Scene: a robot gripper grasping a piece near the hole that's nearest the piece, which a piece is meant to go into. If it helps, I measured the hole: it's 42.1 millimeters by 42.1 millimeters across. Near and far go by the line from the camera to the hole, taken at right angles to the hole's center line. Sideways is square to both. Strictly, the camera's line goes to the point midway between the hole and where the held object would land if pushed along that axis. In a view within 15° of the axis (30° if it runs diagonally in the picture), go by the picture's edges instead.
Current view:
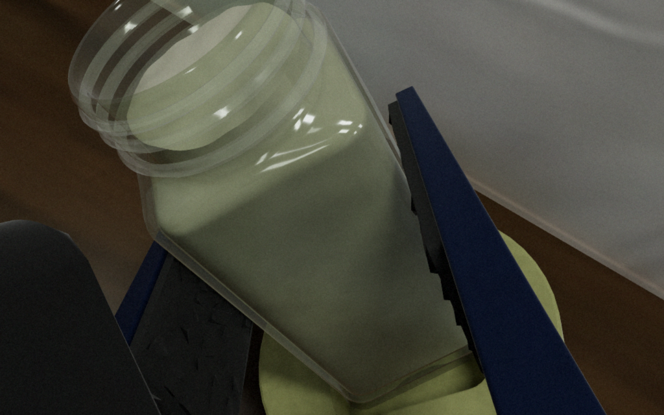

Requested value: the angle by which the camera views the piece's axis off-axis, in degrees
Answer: 32 degrees
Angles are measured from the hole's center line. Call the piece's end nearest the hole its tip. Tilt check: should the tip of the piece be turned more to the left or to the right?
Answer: left
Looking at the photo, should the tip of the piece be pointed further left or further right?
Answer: It should be pointed further left.
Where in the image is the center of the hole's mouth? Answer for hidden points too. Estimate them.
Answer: (396, 331)
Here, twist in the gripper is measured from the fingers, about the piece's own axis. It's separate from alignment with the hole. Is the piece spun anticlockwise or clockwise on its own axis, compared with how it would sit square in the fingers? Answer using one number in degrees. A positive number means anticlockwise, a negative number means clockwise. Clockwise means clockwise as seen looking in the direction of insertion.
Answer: 7
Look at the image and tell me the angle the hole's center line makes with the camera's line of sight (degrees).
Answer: 32 degrees
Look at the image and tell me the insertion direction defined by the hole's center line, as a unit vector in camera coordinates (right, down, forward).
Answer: [0.36, 0.61, 0.70]
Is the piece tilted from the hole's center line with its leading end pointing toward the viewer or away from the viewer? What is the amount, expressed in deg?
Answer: away, 2 degrees
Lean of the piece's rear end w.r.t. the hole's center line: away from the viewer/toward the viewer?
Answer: toward
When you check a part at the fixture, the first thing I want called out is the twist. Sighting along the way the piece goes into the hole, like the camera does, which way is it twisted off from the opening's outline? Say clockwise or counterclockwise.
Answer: counterclockwise
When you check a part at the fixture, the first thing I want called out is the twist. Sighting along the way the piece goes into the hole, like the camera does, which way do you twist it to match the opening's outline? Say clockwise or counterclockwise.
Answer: clockwise
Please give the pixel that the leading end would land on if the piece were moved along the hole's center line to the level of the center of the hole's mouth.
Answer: (403, 325)
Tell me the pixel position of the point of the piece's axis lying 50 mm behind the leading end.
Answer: (315, 208)
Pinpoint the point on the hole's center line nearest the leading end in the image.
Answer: (389, 319)
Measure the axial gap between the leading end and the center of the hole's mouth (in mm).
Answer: 6.9 mm
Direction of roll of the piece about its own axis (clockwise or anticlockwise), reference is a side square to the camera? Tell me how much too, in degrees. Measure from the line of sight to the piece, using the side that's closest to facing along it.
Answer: clockwise, 13 degrees
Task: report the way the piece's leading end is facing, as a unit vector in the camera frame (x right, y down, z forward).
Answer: [0.41, 0.56, 0.72]
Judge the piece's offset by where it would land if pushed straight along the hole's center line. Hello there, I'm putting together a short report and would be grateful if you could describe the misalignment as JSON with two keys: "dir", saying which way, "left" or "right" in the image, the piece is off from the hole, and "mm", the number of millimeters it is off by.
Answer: {"dir": "right", "mm": 2.5}
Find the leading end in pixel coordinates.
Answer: (396, 313)
